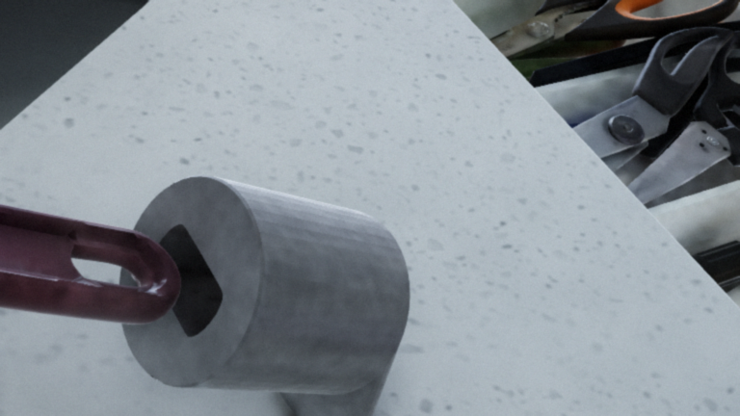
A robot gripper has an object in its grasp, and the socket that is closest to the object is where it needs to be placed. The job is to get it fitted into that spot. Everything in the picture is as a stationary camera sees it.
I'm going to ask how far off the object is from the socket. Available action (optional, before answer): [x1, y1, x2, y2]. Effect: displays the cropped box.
[10, 116, 310, 416]
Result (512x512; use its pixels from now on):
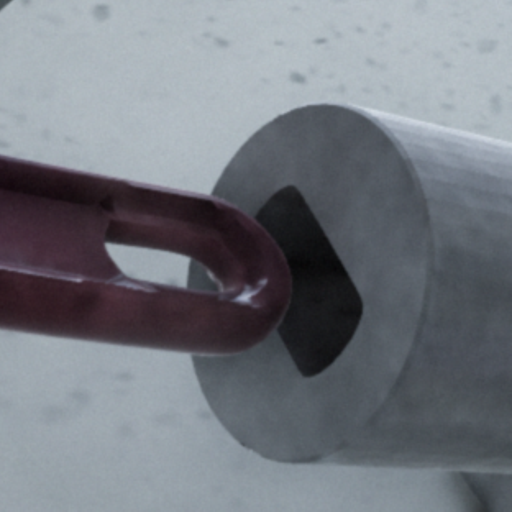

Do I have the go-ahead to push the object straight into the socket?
Not yet. Twist the object 9.8° counterclockwise, as seen from its tail end. Then push it straight in.

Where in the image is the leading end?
x=275, y=286

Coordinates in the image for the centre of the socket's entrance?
x=299, y=279

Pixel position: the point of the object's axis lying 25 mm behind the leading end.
x=95, y=257

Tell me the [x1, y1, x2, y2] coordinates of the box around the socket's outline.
[239, 186, 362, 376]

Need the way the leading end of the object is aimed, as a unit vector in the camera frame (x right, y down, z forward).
[0.64, 0.17, 0.75]

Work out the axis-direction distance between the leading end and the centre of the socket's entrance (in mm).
2.3 mm

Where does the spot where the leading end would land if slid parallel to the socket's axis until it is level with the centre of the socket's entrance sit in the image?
x=290, y=288
